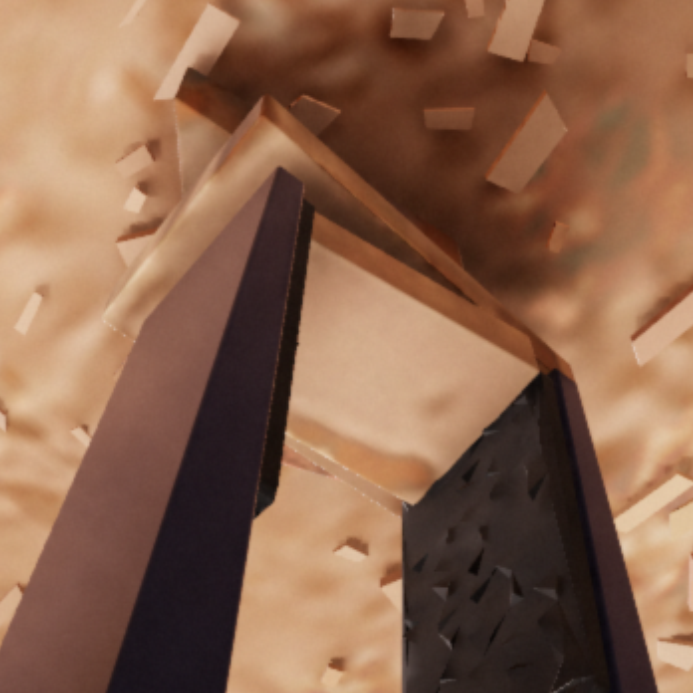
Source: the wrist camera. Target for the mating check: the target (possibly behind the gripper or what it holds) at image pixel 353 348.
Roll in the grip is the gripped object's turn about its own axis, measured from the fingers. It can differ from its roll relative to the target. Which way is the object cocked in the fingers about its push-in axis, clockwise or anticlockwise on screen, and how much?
anticlockwise, 4°
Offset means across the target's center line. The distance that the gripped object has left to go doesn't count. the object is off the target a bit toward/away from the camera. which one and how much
toward, 3 mm
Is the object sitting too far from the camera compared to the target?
No
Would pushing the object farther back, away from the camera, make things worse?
No
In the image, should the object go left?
Yes
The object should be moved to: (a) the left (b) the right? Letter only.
a
